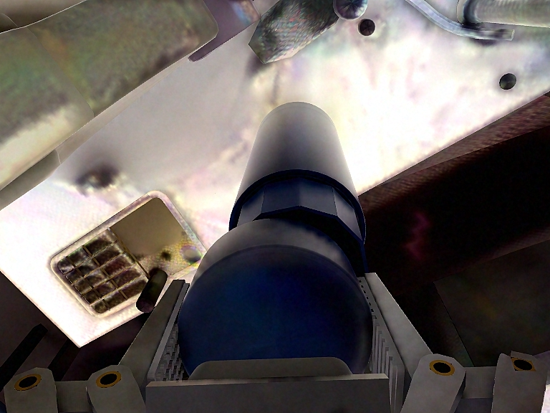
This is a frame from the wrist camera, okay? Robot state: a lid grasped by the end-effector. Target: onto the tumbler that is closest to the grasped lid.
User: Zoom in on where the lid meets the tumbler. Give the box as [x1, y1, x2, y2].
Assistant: [170, 130, 450, 410]
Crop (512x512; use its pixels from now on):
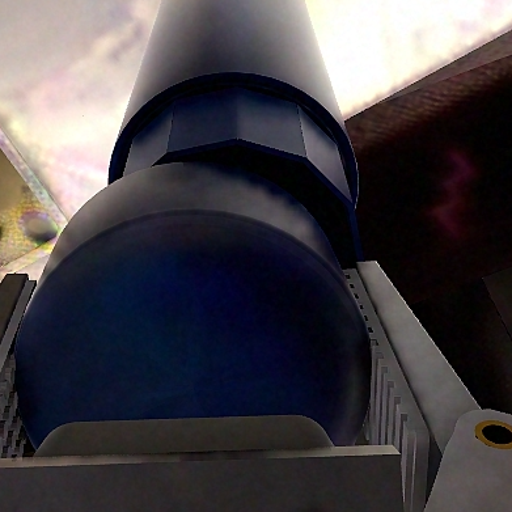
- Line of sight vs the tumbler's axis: 33 degrees
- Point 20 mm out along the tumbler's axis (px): [231, 312]

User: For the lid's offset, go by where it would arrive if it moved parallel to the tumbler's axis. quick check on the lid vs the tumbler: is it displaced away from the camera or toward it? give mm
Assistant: away from the camera, 7.1 mm

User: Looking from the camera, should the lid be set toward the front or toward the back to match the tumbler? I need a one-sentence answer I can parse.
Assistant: It should be set toward the front.

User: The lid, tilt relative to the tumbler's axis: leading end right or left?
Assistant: Left

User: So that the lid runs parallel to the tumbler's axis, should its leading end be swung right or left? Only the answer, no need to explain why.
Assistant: Right
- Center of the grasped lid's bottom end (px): [192, 303]
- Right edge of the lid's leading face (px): [341, 307]
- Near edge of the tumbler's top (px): [238, 138]
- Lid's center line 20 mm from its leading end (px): [193, 349]
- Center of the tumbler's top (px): [232, 257]
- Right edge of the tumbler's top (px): [363, 263]

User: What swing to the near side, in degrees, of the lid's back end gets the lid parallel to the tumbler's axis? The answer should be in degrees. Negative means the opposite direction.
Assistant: -11

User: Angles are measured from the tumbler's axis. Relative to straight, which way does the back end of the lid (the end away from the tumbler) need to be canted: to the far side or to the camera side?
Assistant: Far side
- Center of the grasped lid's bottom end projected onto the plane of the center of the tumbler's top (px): [194, 282]
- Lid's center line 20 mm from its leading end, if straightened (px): [188, 364]
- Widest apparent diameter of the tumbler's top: 262 px
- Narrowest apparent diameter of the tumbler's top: 219 px
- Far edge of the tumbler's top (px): [226, 360]
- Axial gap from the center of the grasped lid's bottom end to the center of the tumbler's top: 8.2 mm
